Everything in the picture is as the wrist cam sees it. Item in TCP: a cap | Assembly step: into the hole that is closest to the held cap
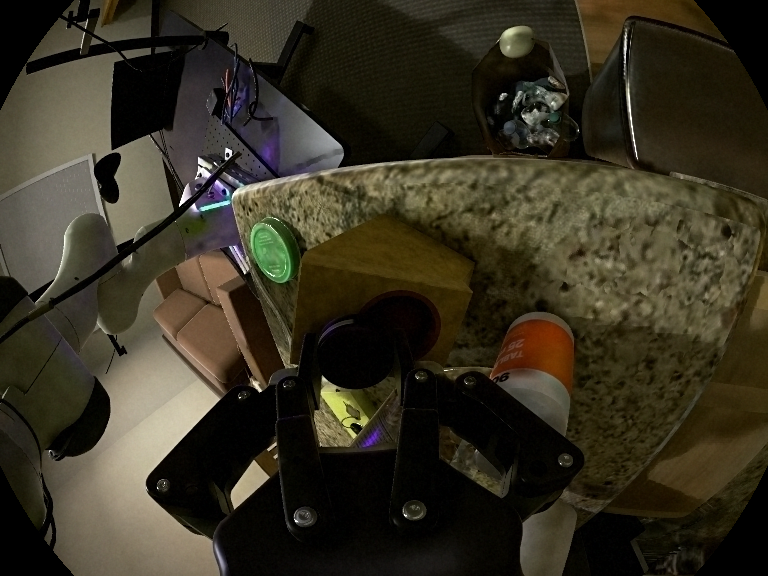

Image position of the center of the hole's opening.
(397, 331)
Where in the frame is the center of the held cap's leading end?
(355, 345)
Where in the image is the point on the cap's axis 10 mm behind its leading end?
(355, 356)
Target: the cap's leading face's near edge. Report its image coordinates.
(348, 313)
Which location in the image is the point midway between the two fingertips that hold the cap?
(355, 344)
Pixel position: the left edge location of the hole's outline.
(359, 337)
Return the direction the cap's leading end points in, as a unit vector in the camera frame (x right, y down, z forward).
[-0.11, -0.39, 0.91]
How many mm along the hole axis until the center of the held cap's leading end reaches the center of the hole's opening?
0.6 mm
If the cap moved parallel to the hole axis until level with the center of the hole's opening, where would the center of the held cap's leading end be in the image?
(355, 345)
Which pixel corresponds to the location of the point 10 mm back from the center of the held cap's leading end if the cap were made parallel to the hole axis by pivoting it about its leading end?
(355, 356)
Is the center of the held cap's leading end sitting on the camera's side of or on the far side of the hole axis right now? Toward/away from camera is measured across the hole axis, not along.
far side
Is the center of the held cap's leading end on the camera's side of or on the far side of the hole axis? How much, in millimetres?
far side, 4.5 mm
